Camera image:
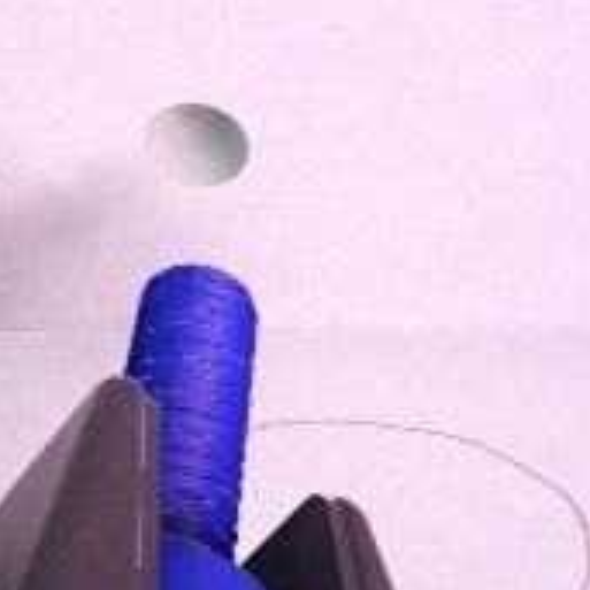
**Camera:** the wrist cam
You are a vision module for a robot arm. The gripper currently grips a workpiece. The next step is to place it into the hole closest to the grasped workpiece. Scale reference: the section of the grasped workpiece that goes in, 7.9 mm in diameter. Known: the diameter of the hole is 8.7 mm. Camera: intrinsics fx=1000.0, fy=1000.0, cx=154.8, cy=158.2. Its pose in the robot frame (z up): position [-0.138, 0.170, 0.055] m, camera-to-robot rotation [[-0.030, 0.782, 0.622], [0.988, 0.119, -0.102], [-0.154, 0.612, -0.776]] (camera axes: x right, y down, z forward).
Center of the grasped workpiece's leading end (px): [199, 306]
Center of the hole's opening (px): [195, 147]
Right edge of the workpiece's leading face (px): [258, 317]
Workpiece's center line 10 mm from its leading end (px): [179, 432]
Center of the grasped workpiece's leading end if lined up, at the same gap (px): [157, 329]
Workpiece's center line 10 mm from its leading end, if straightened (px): [178, 430]
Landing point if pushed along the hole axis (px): [229, 125]
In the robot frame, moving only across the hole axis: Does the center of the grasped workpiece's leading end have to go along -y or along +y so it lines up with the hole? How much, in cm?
-y, 0.27 cm
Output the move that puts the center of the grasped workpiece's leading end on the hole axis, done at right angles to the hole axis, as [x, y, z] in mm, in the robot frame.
[2.8, -2.7, 0.0]
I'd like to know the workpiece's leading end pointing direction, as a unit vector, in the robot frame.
[-0.02, 0.00, -1.00]
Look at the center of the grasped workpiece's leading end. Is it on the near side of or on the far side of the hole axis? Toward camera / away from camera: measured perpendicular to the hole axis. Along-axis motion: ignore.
Near side
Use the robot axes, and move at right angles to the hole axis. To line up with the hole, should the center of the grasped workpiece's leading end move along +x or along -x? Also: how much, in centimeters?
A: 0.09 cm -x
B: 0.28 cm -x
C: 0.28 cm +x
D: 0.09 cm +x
C
